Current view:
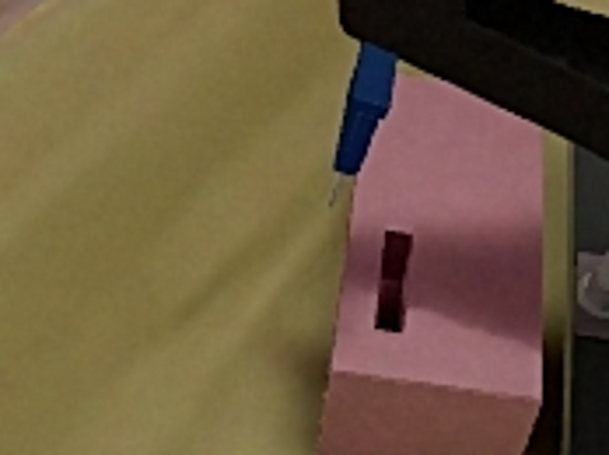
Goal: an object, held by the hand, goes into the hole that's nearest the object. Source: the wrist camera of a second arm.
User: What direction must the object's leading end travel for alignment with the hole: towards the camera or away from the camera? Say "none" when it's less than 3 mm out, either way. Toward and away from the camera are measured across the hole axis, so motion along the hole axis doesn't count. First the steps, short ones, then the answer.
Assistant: Bottom at (337, 172), hole at (394, 280)
Gap along the axis ≈ 27.3 mm
Pushed straight in, it lands at (319, 311)
Its miss has a component of 42.6 px towards the camera
Scale that way ≈ 5.46 px/mm
Offset = 42.6 / 5.46 = 7.8 mm
=> Away
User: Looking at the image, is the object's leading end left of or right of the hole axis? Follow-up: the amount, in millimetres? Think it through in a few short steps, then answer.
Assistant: Bottom at (337, 172), hole at (394, 280)
Gap along the axis ≈ 27.3 mm
Pushed straight in, it lands at (319, 311)
Its miss has a component of 69.0 px left
Scale that way ≈ 7.11 px/mm
Offset = 69.0 / 7.11 = 9.7 mm
=> Left, 9.7 mm
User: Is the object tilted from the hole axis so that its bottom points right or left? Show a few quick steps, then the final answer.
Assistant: Bottom at (337, 172)
10 mm back along its center line: (359, 110)
If it were straight, that would be at (344, 113)
The difference has a component of 14.5 px right
At about 8.42 px/mm, that's 14.5 / 8.42 = 1.7 mm
Its upper end leans asin(1.7 / 10) = 10° that way, so its bottom points left
=> Left
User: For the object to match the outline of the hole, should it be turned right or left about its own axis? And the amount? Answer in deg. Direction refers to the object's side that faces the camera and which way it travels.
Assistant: Right, 2 degrees
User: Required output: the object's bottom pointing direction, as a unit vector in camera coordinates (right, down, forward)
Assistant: [-0.20, 0.69, 0.70]
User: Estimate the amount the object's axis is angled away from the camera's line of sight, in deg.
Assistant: 52 degrees
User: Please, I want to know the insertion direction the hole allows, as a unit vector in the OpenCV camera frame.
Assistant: [-0.01, 0.64, 0.77]
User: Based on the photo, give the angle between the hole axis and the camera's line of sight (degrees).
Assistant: 41 degrees
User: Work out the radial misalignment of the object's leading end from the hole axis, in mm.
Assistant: 12.4 mm
